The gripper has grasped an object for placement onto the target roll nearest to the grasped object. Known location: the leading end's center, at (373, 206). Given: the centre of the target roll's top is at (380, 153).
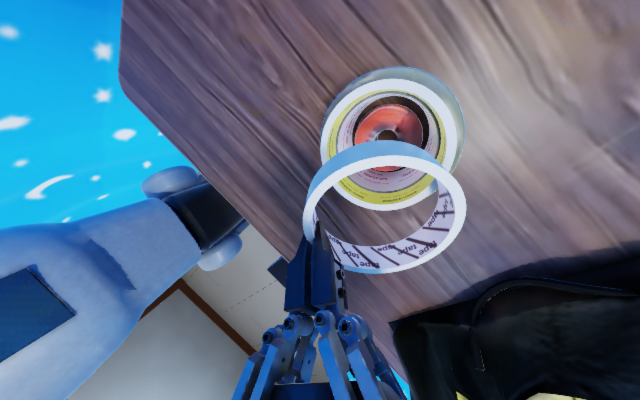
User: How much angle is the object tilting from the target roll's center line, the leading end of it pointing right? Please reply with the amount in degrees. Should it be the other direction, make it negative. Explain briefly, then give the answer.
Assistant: Leading end at (373, 206)
20 mm back along its center line: (378, 226)
If it were straight, that would be at (369, 220)
The difference has a component of 10.6 px right
At about 1.65 px/mm, that's 10.6 / 1.65 = 6.4 mm
Its tail end leans asin(6.4 / 20) = 19° that way, so its leading end points left
Answer: -19
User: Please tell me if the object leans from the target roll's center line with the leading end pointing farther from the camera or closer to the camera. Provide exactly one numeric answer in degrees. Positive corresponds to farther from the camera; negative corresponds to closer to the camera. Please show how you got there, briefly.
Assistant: Leading end at (373, 206)
20 mm back along its center line: (378, 226)
If it were straight, that would be at (369, 220)
The difference has a component of 2.7 px farther from the camera
At about 1.34 px/mm, that's 2.7 / 1.34 = 2.0 mm
Its tail end leans asin(2.0 / 20) = 6° that way, so its leading end points closer to the camera
Answer: -6
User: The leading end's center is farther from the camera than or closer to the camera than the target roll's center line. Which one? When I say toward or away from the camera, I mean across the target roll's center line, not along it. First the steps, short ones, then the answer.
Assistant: Leading end at (373, 206), target roll at (380, 153)
Gap along the axis ≈ 22.2 mm
Pushed straight on, it lands at (377, 194)
Its miss has a component of 39.6 px farther from the camera
Scale that way ≈ 1.25 px/mm
Offset = 39.6 / 1.25 = 31.7 mm
Answer: Farther
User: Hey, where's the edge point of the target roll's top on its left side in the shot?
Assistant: (321, 137)
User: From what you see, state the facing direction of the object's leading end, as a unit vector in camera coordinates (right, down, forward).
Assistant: [0.07, -0.59, 0.81]
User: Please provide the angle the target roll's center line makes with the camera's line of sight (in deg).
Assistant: 13 degrees
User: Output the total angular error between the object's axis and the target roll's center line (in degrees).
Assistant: 20 degrees
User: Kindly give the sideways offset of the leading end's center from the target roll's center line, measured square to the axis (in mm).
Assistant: 32.8 mm
